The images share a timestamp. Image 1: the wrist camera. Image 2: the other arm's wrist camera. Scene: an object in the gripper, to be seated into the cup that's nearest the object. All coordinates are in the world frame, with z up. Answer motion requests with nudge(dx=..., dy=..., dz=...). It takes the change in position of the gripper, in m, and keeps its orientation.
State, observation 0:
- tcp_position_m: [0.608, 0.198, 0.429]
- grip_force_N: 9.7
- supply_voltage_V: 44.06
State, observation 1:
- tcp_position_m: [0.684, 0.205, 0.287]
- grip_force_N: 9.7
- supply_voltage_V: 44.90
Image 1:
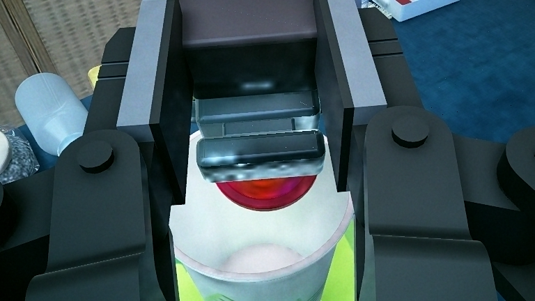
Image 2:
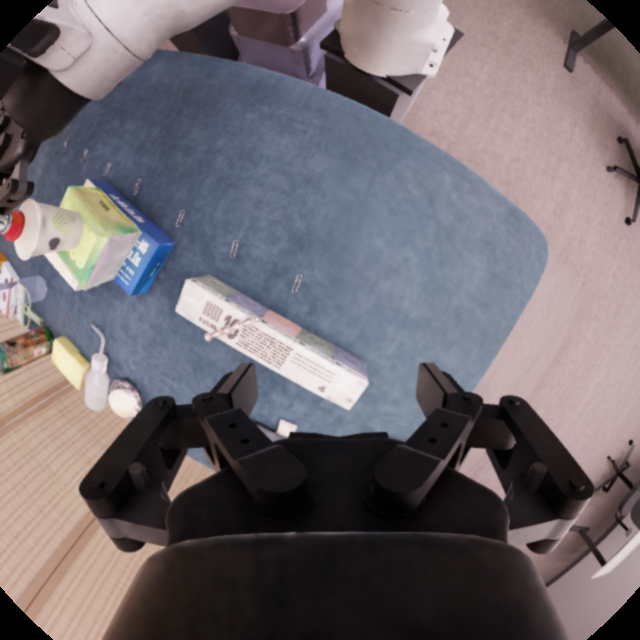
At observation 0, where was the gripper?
[0.608, 0.198, 0.429]
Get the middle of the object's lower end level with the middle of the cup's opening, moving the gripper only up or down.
nudge(dx=0.000, dy=0.000, dz=-0.013)
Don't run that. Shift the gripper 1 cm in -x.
nudge(dx=-0.010, dy=0.000, dz=0.000)
